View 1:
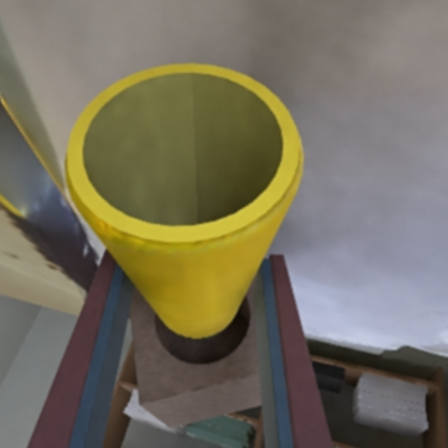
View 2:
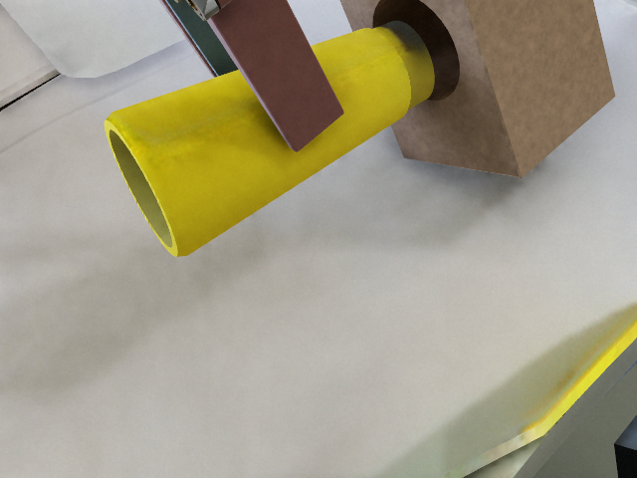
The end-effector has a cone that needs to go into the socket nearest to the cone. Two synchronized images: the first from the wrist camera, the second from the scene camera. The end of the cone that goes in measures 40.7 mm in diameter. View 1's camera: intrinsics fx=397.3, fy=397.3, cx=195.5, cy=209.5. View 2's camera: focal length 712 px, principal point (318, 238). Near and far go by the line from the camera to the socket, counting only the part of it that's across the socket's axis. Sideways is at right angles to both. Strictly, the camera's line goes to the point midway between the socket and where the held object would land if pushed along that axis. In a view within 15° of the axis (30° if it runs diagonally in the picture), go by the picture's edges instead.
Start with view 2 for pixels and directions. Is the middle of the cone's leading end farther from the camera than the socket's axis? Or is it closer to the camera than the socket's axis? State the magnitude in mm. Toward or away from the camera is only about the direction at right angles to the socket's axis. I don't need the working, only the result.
1 mm farther

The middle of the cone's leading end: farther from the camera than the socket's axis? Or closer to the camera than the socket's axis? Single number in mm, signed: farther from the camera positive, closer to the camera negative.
1

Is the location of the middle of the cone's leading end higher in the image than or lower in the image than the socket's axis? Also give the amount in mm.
2 mm lower

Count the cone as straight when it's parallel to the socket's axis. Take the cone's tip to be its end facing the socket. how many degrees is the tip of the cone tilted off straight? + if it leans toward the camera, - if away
+3.3°

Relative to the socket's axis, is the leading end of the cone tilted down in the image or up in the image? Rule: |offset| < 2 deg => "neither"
Down
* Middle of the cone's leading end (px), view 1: (198, 305)
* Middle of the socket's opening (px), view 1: (201, 314)
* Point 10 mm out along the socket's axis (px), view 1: (198, 305)
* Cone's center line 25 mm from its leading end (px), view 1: (196, 285)
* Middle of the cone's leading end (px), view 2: (407, 61)
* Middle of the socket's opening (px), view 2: (414, 48)
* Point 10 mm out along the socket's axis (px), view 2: (396, 61)
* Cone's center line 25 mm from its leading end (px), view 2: (354, 87)
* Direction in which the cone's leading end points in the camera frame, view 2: [0.83, -0.46, 0.32]
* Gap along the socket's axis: 5 mm
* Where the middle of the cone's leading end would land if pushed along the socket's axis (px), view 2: (416, 54)
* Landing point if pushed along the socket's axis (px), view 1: (200, 309)
